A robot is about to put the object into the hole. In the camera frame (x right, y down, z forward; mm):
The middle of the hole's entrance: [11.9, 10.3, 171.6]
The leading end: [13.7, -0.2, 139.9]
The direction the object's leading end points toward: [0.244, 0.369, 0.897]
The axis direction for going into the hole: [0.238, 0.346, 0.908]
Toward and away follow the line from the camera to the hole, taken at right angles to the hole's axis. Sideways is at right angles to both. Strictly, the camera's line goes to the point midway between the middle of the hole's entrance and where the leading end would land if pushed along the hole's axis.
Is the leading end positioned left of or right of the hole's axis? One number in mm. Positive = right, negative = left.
8.2
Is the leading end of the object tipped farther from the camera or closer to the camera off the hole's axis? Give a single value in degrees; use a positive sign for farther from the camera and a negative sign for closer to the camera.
-1
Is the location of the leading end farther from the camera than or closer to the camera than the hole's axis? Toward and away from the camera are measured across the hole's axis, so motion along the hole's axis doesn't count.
closer
